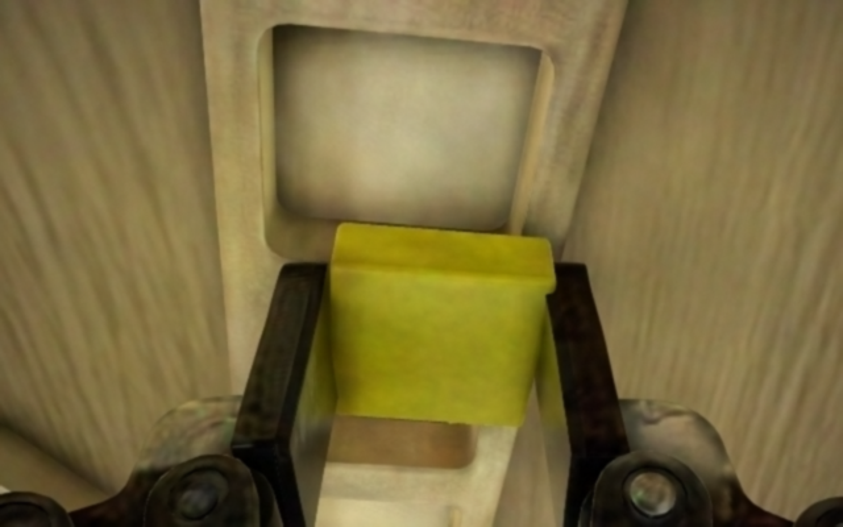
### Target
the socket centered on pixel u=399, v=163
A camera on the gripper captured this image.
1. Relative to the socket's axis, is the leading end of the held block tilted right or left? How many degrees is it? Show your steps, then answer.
Leading end at (435, 306)
10 mm back along its center line: (434, 351)
If it were straight, that would be at (436, 350)
The difference has a component of 2.0 px left
At about 6.69 px/mm, that's 2.0 / 6.69 = 0.3 mm
Its rear end leans asin(0.3 / 10) = 2° that way, so its leading end points right
Final answer: right, 2 degrees
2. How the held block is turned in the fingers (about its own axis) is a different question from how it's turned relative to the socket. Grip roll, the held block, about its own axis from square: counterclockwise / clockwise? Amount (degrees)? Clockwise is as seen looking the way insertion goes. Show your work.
Across its leading end, its midline runs from (337, 298) to (533, 313)
Square in the fingers, that would run from (337, 307) to (534, 305)
So it's rolled about 7° clockwise
Final answer: clockwise, 7 degrees
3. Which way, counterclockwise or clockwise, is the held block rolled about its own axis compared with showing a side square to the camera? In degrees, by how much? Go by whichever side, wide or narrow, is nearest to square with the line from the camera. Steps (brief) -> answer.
Across its leading end, its midline runs from (337, 298) to (533, 313)
Square to the camera, that would run from (337, 303) to (534, 308)
So it's rolled about 4° clockwise
Final answer: clockwise, 4 degrees
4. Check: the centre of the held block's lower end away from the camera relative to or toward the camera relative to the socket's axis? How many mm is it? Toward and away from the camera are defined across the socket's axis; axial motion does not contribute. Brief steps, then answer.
Leading end at (435, 306), socket at (399, 163)
Gap along the axis ≈ 3.5 mm
Pushed straight in, it lands at (435, 291)
Its miss has a component of 127.6 px away from the camera
Scale that way ≈ 5.26 px/mm
Offset = 127.6 / 5.26 = 24.3 mm
Final answer: away, 24.3 mm
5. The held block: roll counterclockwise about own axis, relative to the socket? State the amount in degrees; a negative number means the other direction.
+1
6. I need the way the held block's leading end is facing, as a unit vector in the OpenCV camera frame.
[0.03, -0.63, 0.78]
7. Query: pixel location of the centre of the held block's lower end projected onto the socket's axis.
(398, 176)
